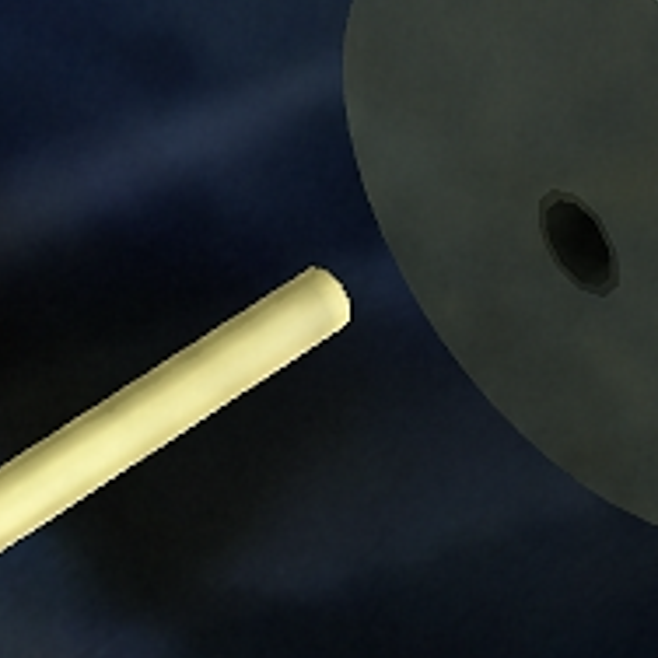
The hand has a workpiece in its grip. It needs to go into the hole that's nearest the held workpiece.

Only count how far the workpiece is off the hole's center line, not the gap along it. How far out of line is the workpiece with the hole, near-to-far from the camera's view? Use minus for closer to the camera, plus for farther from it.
+4 mm
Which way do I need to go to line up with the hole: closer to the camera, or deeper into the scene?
Closer to the camera.
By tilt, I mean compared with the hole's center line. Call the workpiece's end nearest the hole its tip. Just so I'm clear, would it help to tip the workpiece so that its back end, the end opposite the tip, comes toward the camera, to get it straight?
No
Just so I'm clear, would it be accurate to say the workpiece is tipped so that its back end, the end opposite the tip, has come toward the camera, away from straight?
Yes
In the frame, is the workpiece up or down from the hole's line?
It's up from the line in the frame.
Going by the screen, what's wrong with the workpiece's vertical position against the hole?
It's high
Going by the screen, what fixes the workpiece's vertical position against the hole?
Bring it lower
